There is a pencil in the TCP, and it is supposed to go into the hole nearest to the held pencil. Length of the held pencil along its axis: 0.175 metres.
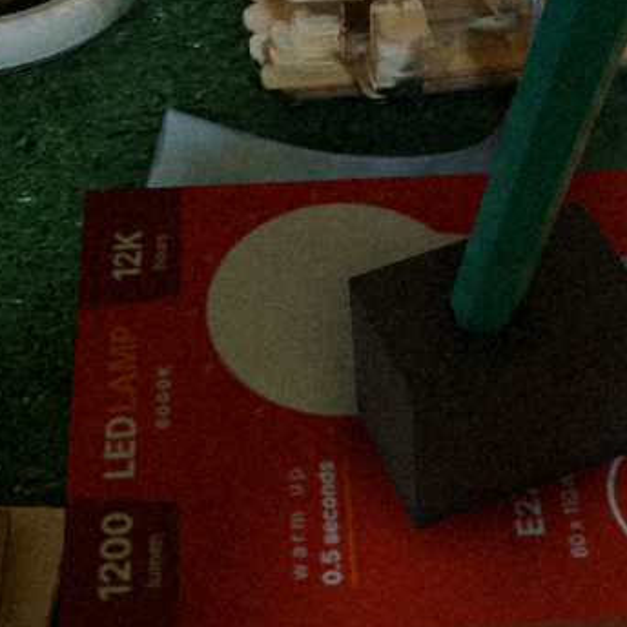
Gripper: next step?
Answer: Swing the pencil's top 8° left and 13° away from the camera, pivoting on its lower end. Shift the pencil 2 mm away from the camera. Then push it straight in.
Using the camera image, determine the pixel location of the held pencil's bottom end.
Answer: x=482, y=308
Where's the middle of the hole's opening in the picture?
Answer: x=486, y=307
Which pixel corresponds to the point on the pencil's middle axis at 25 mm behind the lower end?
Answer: x=522, y=200
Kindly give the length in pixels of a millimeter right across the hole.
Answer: 8.7
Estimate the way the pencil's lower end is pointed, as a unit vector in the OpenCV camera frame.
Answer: [-0.09, 0.49, 0.86]
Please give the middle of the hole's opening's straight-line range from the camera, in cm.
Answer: 18.2 cm
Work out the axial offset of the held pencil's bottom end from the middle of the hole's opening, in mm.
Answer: 3 mm
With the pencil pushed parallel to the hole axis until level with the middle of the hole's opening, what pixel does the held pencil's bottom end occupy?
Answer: x=481, y=322
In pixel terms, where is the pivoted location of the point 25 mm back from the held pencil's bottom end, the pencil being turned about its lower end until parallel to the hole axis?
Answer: x=486, y=153
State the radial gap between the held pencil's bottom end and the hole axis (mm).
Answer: 2 mm
